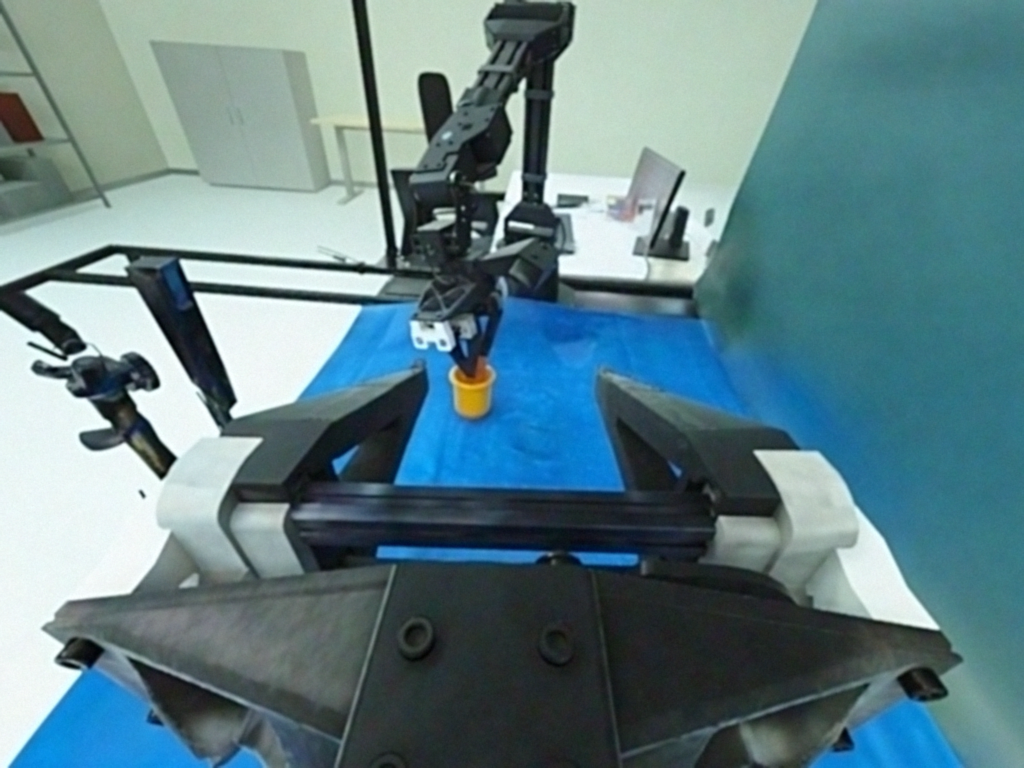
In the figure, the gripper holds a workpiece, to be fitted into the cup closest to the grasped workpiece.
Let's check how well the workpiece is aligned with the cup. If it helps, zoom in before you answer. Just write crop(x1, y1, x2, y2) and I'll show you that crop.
crop(420, 310, 520, 410)
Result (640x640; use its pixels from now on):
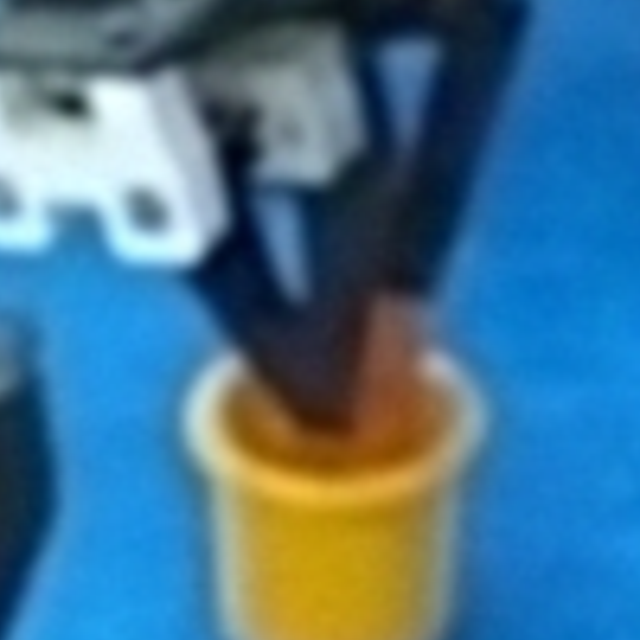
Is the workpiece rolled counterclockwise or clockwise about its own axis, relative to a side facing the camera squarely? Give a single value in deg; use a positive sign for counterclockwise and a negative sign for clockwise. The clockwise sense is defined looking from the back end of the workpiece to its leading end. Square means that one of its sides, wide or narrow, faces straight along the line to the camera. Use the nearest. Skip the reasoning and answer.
-13
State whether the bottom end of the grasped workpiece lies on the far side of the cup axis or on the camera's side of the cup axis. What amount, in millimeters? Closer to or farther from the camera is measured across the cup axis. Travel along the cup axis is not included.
Hard to tell from this view: somewhere between 11.0 mm to the camera's side and 1.0 mm to the camera's side. A closer look or another angle would help.
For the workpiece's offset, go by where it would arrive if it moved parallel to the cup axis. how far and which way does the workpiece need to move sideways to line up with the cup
2.9 mm left
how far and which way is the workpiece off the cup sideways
2.9 mm right
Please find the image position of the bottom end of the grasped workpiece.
(350, 423)
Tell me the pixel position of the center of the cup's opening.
(336, 409)
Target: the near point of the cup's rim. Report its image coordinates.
(336, 483)
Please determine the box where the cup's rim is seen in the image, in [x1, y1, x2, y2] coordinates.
[216, 341, 455, 483]
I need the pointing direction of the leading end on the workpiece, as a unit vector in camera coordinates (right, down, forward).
[-0.12, 0.79, 0.60]
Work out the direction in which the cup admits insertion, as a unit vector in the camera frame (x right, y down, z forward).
[-0.05, 0.79, 0.61]
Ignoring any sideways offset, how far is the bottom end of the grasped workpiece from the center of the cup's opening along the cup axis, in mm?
1.2 mm
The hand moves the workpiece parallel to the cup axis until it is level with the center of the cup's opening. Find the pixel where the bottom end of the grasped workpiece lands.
(350, 428)
